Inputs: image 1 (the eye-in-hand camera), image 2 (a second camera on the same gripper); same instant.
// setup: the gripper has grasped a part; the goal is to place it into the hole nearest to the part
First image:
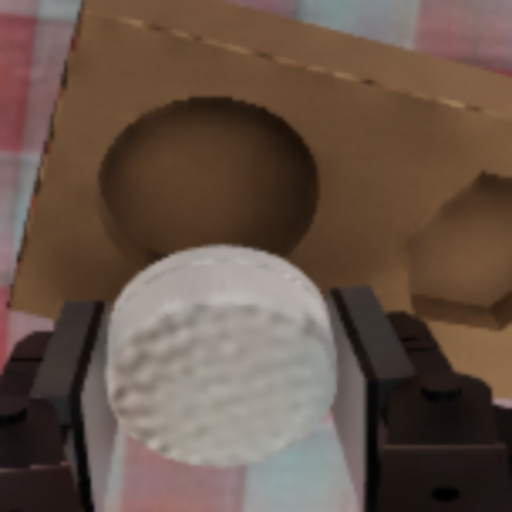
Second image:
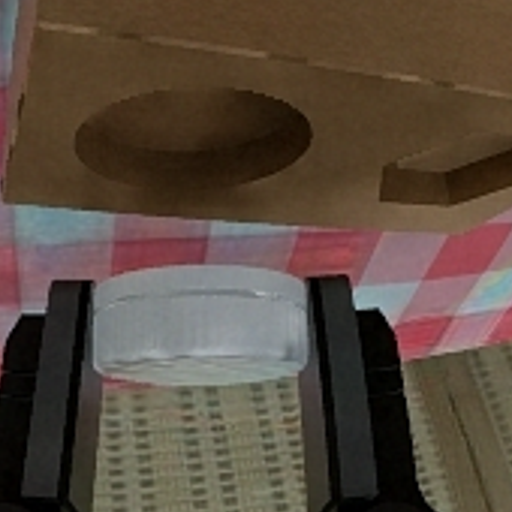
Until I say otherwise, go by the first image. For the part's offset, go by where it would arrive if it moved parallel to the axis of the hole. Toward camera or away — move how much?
14 mm toward the camera.

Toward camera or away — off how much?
14 mm away from the camera.

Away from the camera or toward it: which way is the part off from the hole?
away

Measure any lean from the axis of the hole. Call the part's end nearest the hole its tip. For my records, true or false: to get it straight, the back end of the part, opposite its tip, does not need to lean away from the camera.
False
